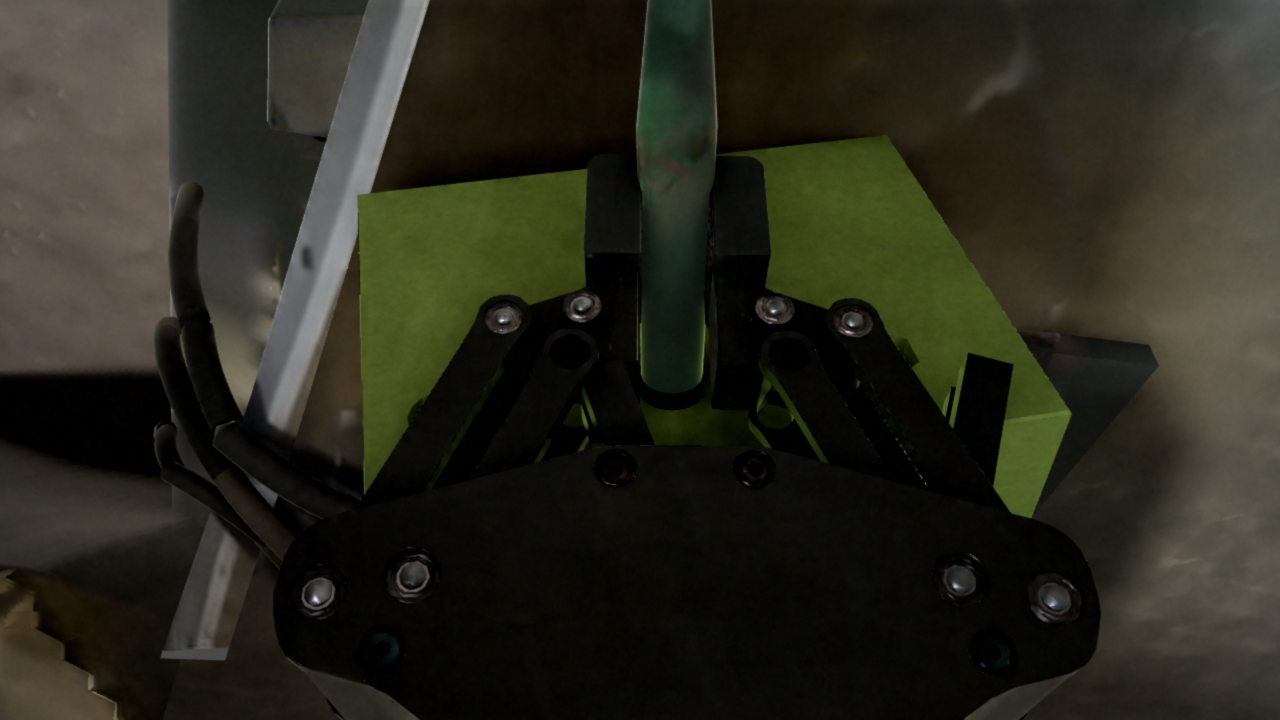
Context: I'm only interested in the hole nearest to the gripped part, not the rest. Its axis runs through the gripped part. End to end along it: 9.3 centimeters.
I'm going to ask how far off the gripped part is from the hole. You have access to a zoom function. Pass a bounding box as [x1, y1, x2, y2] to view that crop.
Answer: [510, 160, 840, 490]
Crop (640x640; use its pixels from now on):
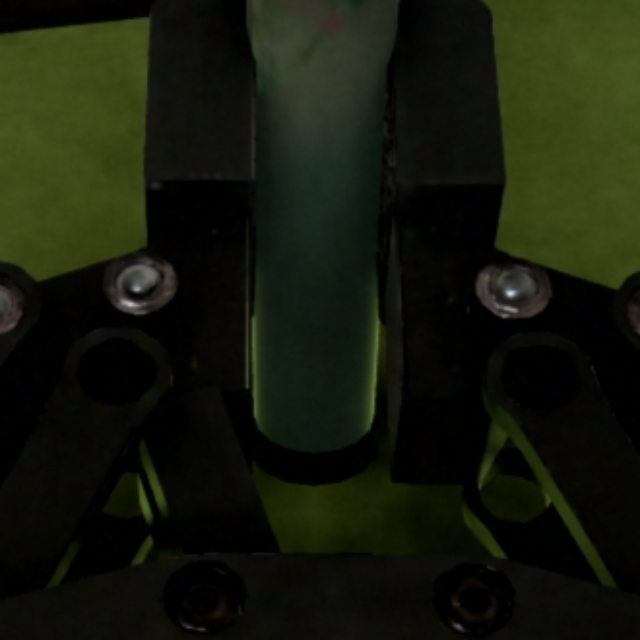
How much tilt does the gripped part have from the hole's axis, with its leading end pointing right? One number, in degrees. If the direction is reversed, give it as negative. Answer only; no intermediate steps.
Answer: 0.2
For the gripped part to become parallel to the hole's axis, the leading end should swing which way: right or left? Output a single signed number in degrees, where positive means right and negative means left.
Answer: -0.2
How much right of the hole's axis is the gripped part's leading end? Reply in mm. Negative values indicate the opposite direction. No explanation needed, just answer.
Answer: 0.1
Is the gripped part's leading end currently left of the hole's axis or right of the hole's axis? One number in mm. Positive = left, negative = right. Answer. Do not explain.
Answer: -0.1
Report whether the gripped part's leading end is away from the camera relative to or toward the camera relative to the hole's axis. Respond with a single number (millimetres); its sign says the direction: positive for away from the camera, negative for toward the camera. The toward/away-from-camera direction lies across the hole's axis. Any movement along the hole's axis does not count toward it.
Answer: 0.7
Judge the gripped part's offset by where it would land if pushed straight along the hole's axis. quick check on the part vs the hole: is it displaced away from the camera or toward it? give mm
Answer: away from the camera, 0.7 mm
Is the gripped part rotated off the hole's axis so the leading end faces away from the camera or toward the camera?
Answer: Toward
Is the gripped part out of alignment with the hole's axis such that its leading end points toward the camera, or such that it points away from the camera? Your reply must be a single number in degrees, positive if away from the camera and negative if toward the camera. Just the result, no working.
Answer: -5.1
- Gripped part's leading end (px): [313, 424]
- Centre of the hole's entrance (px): [312, 435]
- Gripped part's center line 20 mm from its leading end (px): [317, 226]
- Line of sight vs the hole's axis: 45.1°
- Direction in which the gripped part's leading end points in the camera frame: [0.00, 0.78, 0.62]
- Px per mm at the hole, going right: 11.9
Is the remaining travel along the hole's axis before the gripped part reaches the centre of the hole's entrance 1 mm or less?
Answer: Yes
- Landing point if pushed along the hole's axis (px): [313, 429]
